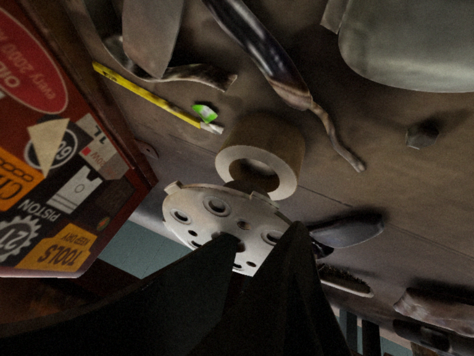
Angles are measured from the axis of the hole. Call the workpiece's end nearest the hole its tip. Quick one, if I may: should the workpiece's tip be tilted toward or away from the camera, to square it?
Toward

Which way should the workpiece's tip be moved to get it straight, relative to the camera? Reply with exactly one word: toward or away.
toward
